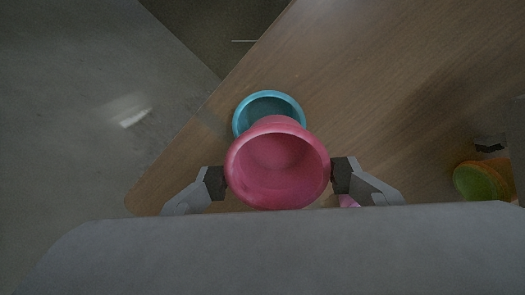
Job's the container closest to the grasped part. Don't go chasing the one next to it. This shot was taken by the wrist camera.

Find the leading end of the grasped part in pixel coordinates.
(276, 143)
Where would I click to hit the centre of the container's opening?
(268, 128)
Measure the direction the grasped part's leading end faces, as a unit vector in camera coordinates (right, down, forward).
[0.06, -0.46, 0.89]
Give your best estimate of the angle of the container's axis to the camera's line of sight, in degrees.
22.1°
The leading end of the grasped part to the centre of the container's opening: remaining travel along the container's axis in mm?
Hard to tell at this size: probably 34 to 57 mm. A closer look would settle it.
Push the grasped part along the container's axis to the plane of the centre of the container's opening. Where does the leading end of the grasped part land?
(276, 127)
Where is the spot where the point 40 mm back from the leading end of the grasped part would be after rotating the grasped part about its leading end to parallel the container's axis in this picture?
(276, 169)
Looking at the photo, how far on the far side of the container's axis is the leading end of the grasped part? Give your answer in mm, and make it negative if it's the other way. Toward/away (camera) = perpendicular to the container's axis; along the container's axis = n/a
-1.2
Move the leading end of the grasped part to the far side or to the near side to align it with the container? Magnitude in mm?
far side, 1.2 mm
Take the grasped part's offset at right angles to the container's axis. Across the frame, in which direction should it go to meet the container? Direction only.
left
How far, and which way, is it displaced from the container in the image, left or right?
7.5 mm right
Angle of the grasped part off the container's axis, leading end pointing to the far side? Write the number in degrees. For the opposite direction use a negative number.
0.0
